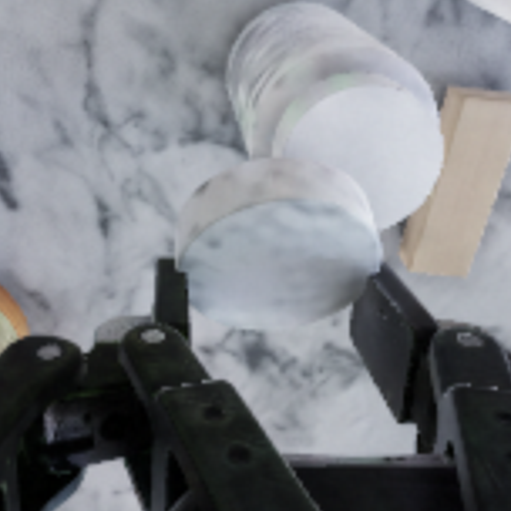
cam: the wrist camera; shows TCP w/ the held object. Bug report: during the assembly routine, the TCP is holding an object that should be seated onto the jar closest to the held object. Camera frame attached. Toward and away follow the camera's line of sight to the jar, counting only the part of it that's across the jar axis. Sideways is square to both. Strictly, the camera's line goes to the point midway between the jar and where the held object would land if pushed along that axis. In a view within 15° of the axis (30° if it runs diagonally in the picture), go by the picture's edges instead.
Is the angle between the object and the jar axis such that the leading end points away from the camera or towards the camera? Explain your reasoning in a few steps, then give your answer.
Leading end at [270, 229]
10 mm back along its center line: [276, 260]
If it were straight, that would be at [277, 249]
The difference has a component of 10.4 px away from the camera
At about 3.78 px/mm, that's 10.4 / 3.78 = 2.8 mm
Its back end leans asin(2.8 / 10) = 16° that way, so its leading end points towards the camera
=> towards
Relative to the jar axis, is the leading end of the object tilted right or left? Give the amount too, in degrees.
right, 9°
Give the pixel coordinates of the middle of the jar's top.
[361, 163]
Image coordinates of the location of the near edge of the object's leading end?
[227, 166]
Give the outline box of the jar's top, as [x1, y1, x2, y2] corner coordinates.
[280, 84, 443, 235]
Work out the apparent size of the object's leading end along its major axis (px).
196 px
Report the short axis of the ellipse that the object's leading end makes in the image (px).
131 px
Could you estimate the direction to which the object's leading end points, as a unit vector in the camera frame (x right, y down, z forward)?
[0.00, -0.70, 0.72]
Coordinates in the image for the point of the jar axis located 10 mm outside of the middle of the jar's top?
[372, 179]
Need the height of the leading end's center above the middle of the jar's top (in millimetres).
13.8 mm
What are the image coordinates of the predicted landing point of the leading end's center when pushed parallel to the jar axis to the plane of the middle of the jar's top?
[263, 205]
